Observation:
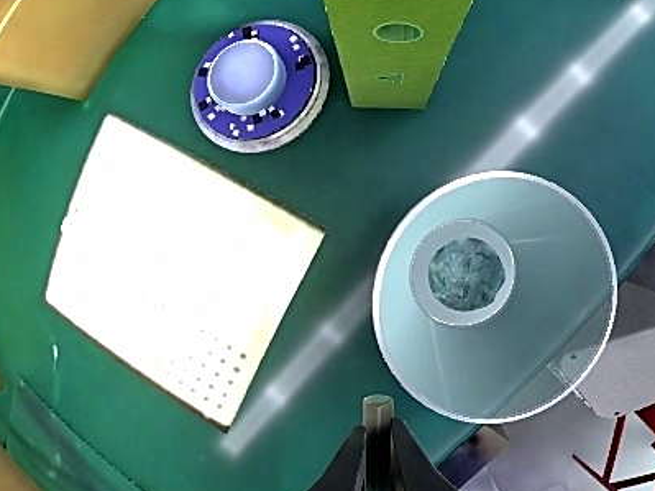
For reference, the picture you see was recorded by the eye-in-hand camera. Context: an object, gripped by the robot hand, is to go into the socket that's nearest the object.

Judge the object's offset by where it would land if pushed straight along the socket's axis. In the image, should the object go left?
No

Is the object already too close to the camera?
No

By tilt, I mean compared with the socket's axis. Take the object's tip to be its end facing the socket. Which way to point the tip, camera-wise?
Toward the camera.

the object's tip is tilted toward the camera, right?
no

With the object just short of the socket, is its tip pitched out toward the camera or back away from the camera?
Back away from the camera
